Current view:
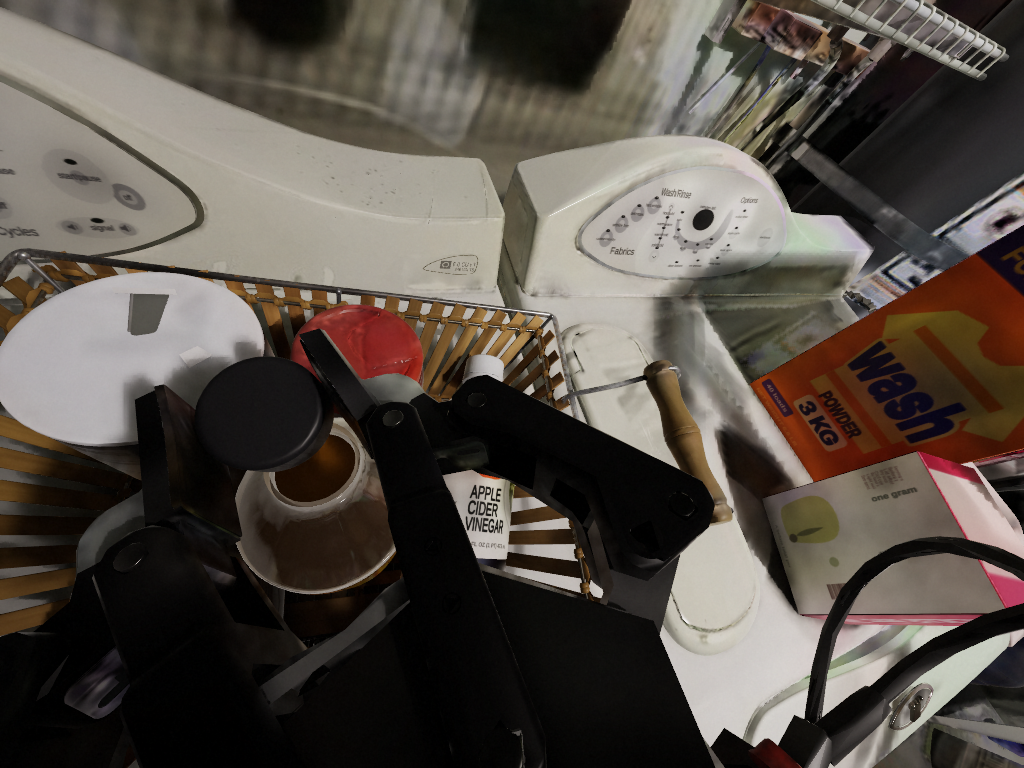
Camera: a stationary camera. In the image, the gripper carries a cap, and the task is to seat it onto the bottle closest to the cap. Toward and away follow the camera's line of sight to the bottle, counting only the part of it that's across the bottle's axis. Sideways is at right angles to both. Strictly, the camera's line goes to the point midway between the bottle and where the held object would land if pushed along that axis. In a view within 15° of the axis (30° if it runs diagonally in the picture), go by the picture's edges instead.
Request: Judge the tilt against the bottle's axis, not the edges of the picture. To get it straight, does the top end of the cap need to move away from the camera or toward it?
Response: Away

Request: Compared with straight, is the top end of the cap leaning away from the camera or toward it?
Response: Toward

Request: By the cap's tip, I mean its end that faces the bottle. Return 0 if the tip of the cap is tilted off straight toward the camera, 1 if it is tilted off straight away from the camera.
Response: 1

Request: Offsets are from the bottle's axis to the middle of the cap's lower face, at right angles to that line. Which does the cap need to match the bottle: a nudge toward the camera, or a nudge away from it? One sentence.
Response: It needs a nudge toward the camera.

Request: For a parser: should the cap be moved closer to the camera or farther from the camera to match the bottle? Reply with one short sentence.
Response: It should be moved closer to the camera.

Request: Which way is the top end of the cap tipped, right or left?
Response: It's tipped left.

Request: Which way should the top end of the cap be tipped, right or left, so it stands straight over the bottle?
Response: It should be tipped right.

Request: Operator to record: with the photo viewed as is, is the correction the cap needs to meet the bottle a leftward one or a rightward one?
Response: Rightward
